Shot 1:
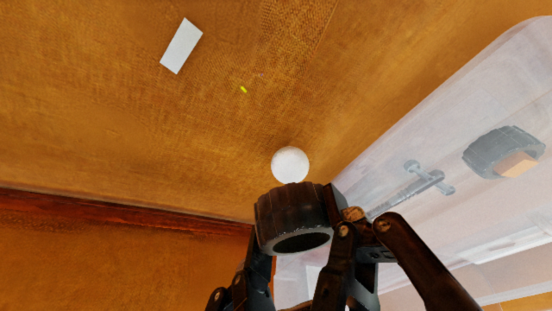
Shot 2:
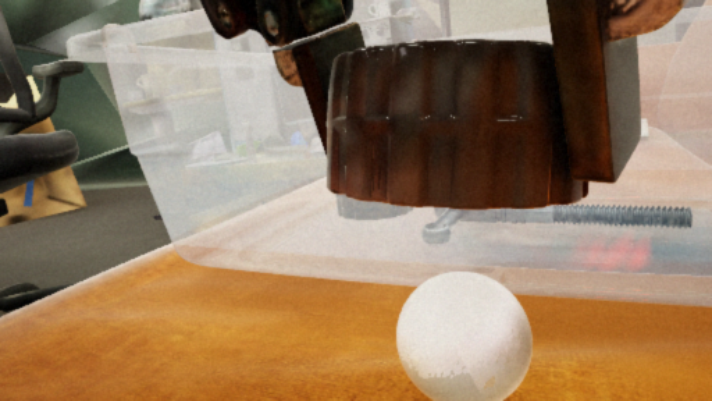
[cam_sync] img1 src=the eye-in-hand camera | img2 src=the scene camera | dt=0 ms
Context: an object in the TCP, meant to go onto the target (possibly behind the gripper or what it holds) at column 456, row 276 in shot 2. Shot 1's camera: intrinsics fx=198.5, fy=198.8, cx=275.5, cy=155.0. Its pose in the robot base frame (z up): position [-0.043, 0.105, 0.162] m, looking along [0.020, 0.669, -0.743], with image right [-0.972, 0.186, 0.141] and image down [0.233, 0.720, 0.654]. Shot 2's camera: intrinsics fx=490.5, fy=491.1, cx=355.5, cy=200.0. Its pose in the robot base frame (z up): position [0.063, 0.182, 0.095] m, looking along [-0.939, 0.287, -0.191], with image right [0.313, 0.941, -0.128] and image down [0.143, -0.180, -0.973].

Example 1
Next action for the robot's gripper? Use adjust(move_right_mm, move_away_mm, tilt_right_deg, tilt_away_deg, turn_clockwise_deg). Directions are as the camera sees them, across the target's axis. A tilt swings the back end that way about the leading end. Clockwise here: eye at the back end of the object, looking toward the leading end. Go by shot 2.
adjust(-0.4, 7.2, -7, -4, 0)
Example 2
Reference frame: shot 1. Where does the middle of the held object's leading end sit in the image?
(291, 202)
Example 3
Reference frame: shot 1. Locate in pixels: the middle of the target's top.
(293, 179)
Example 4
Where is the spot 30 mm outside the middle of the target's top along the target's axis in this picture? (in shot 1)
(301, 207)
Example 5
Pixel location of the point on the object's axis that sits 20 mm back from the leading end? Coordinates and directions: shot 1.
(297, 227)
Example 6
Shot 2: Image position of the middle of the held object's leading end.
(450, 190)
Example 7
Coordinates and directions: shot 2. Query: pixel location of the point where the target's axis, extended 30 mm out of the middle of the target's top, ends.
(446, 167)
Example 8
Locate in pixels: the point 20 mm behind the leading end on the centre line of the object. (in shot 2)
(453, 107)
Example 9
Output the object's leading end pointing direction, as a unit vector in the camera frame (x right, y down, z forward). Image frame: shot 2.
[-0.01, 0.99, 0.15]
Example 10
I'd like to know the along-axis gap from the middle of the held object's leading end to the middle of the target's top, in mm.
25
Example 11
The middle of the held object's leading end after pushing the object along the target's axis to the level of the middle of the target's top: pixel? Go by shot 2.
(459, 286)
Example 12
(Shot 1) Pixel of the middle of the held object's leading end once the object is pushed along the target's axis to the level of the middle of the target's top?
(286, 178)
